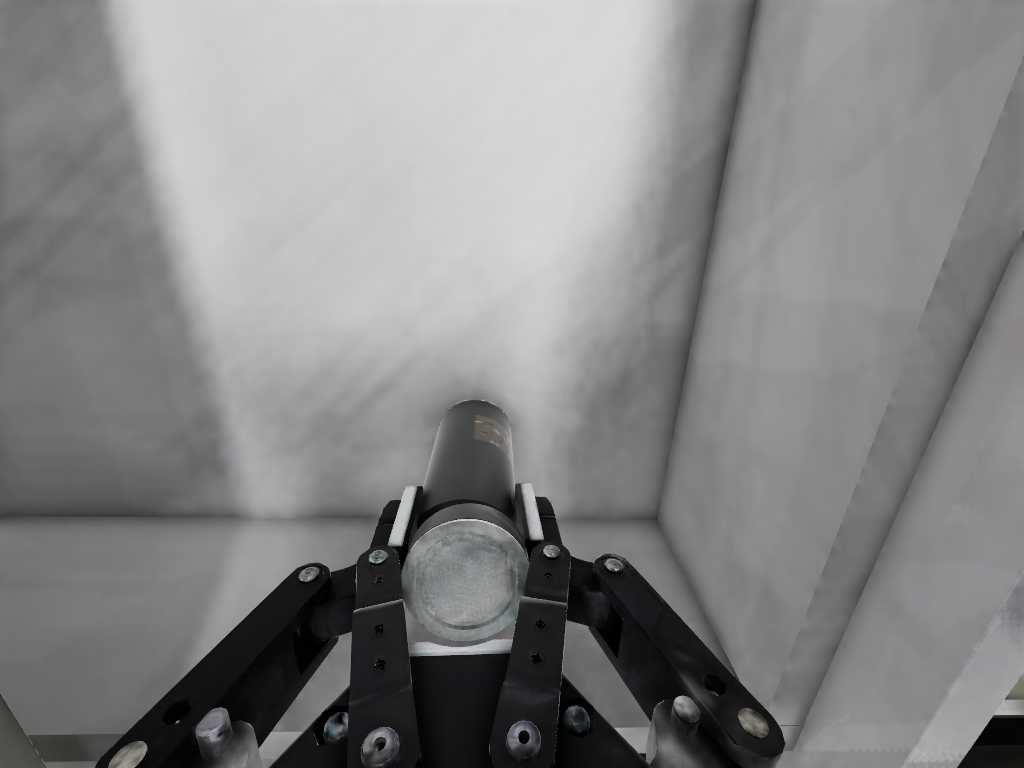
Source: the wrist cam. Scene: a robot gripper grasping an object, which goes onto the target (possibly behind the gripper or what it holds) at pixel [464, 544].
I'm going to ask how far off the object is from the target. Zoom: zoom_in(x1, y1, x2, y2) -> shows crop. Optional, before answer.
zoom_in(320, 430, 560, 670)
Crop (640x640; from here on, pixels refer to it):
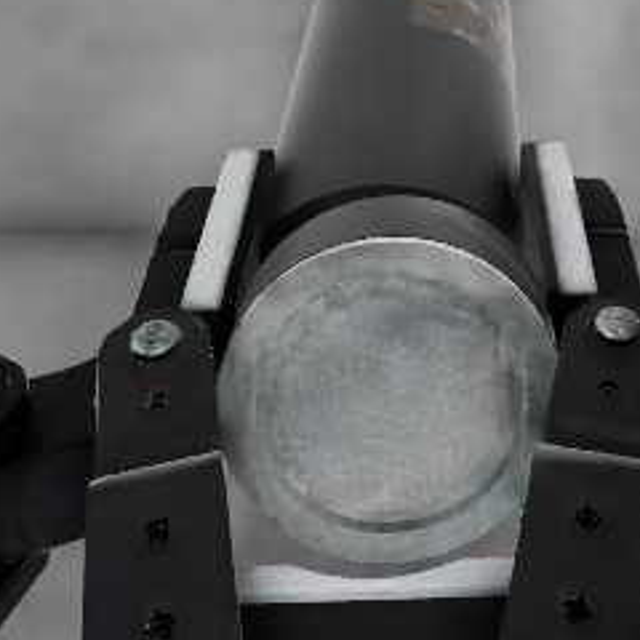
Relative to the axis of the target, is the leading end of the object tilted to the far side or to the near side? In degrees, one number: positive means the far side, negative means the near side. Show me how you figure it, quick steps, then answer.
If it were straight, the object would be seen about 44° from end-on
It's seen about 29° from end-on
Its back end leans 44 - 29 = 15° to the near side, so its leading end points to the far side
Answer: +15
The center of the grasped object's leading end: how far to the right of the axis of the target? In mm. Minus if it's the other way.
+1.9
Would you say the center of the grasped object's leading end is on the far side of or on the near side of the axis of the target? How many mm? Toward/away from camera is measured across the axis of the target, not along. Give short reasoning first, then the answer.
Leading end at [394, 347], target at [384, 304]
Gap along the axis ≈ 12.7 mm
Pushed straight on, it lands at [401, 278]
Its miss has a component of 27.2 px to the near side
Scale that way ≈ 5.69 px/mm
Offset = 27.2 / 5.69 = 4.8 mm
Answer: near side, 4.8 mm
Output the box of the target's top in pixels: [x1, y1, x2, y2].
[241, 185, 528, 412]
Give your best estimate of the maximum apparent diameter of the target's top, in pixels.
289 px
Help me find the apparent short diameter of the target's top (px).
224 px
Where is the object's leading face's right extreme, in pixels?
[553, 358]
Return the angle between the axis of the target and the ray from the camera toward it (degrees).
42°
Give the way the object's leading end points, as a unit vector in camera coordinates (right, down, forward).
[-0.05, -0.12, 0.99]
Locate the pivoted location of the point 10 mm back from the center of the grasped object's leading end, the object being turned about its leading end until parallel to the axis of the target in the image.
[389, 409]
